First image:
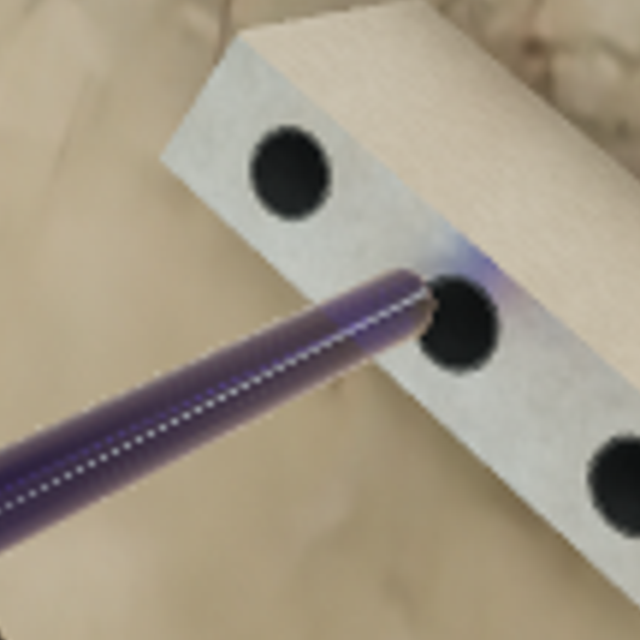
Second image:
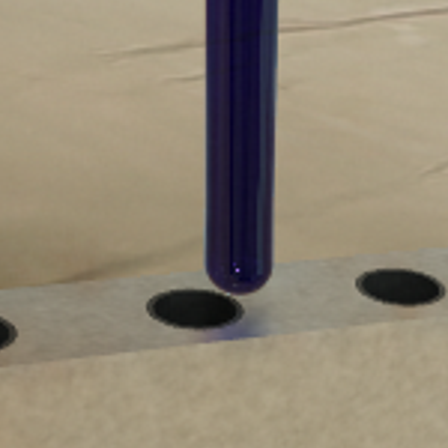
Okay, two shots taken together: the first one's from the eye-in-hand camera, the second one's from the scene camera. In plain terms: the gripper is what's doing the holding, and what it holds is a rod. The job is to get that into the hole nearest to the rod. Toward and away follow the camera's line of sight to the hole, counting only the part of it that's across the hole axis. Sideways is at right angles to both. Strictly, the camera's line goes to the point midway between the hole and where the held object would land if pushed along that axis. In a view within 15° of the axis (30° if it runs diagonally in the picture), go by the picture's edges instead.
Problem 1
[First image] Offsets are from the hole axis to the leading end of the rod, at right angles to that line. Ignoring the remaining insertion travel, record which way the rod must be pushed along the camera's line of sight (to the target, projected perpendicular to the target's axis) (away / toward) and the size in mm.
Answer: Toward, 2.5 mm
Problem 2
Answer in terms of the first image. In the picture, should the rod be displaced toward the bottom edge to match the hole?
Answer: Yes
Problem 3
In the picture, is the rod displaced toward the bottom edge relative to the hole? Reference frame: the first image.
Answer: No
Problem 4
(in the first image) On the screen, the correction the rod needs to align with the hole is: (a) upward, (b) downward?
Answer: (b) downward
